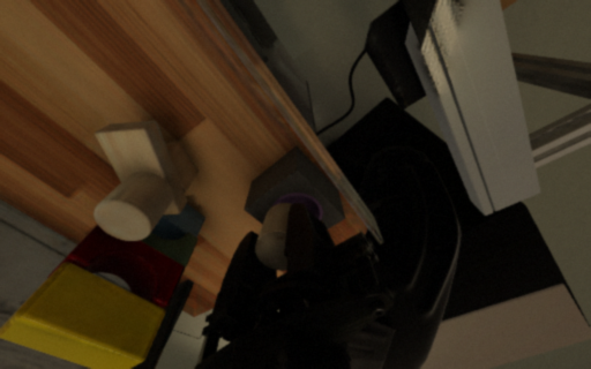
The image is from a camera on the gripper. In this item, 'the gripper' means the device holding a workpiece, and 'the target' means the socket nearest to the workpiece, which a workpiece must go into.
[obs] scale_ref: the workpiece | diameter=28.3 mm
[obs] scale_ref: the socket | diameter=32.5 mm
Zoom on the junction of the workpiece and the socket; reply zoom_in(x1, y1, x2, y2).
zoom_in(200, 170, 330, 300)
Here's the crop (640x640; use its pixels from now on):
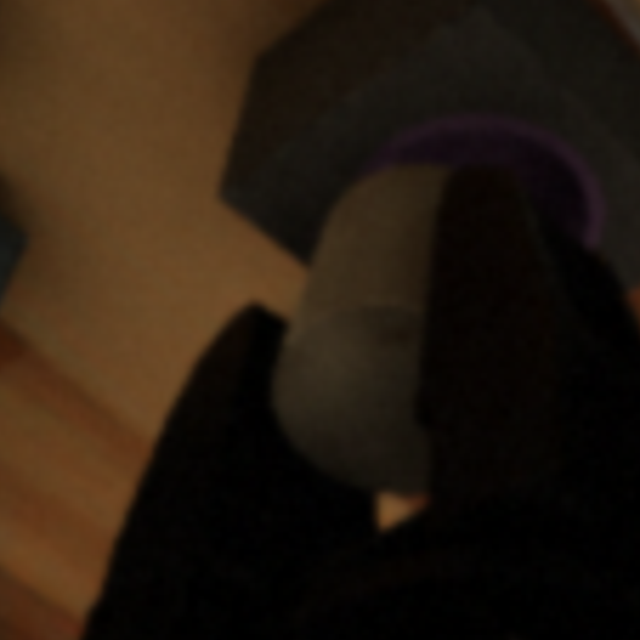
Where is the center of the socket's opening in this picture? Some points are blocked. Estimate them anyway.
[476, 218]
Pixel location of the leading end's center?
[427, 252]
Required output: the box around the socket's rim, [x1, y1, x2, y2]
[363, 127, 588, 301]
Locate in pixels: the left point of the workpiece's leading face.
[324, 244]
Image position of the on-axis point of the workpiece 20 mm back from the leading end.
[406, 347]
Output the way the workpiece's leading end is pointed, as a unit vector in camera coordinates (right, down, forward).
[0.10, -0.45, 0.89]
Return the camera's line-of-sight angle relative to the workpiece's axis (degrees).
36
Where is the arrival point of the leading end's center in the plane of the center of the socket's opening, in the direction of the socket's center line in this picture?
[429, 201]
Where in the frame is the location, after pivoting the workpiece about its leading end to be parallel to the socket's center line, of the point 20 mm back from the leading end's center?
[422, 361]
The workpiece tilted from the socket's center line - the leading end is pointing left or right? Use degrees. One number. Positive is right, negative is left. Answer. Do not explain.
+6
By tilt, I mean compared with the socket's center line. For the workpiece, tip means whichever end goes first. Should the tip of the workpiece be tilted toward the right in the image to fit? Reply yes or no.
no
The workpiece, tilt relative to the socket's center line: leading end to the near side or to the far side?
far side
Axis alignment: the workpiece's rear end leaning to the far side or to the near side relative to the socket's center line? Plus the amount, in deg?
6° to the near side
